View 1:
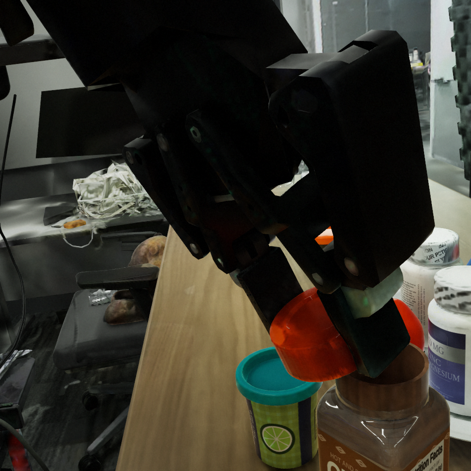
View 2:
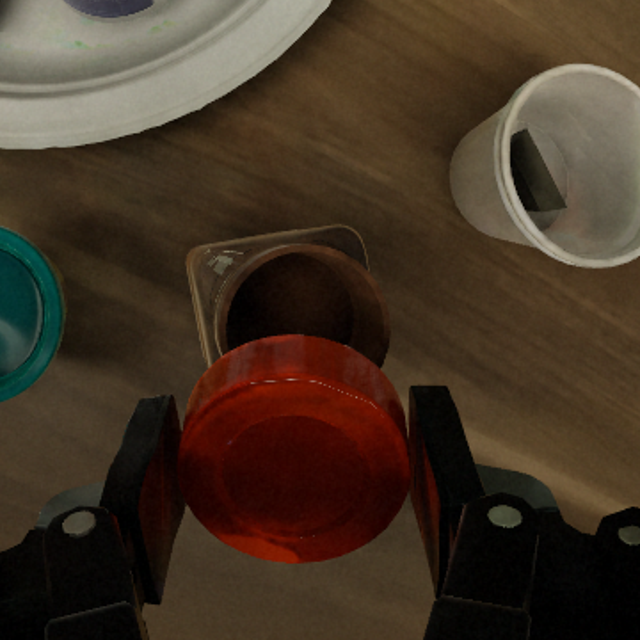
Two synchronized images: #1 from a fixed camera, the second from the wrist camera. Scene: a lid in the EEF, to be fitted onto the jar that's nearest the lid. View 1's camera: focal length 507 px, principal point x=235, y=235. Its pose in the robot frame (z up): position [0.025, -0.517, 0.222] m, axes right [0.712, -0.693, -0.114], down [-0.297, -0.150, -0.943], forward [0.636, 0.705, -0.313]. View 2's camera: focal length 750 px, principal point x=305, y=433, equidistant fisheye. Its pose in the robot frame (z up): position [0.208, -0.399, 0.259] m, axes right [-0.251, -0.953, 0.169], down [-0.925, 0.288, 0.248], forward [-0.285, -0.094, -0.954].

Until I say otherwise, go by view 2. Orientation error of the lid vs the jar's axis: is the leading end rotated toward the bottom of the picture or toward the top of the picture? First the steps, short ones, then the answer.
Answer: Leading end at x=295, y=433
10 mm back along its center line: x=294, y=462
If it were straight, that would be at x=303, y=447
The difference has a component of 16.1 px toward the bottom of the picture
At about 5.13 px/mm, that's 16.1 / 5.13 = 3.1 mm
Its rear end leans asin(3.1 / 10) = 18° that way, so its leading end points toward the top of the picture
Answer: Up
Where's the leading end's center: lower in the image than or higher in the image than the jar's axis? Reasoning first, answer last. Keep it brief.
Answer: Leading end at x=295, y=433, jar at x=306, y=330
Gap along the axis ≈ 13.2 mm
Pushed straight on, it lands at x=285, y=418
Its miss has a component of 87.1 px toward the bottom of the picture
Scale that way ≈ 4.6 px/mm
Offset = 87.1 / 4.6 = 18.9 mm
Answer: Lower
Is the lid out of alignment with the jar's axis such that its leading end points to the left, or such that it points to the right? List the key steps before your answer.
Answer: Leading end at x=295, y=433
10 mm back along its center line: x=294, y=462
If it were straight, that would be at x=303, y=447
The difference has a component of 8.9 px to the left
At about 5.28 px/mm, that's 8.9 / 5.28 = 1.7 mm
Its rear end leans asin(1.7 / 10) = 10° that way, so its leading end points to the right
Answer: Right
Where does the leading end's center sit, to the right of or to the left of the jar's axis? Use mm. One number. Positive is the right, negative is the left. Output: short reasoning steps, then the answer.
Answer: Leading end at x=295, y=433, jar at x=306, y=330
Gap along the axis ≈ 13.2 mm
Pushed straight on, it lands at x=285, y=418
Its miss has a component of 21.4 px to the left
Scale that way ≈ 4.63 px/mm
Offset = 21.4 / 4.63 = 4.6 mm
Answer: -4.6
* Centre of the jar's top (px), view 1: x=380, y=359
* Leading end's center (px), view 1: x=335, y=342
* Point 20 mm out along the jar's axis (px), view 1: x=379, y=315
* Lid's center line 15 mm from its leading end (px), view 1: x=319, y=311
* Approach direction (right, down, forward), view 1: [0.11, 0.94, 0.31]
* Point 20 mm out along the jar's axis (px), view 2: x=325, y=343
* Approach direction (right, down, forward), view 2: [-0.17, -0.25, 0.95]
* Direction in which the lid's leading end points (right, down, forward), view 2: [0.01, -0.54, 0.84]
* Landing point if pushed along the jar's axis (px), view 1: x=337, y=371
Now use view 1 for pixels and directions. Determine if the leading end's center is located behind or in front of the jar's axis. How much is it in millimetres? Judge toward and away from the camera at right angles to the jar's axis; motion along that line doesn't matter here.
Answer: In front, 8.9 mm
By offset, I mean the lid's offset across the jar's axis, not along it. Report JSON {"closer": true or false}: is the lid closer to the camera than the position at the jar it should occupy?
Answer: {"closer": true}
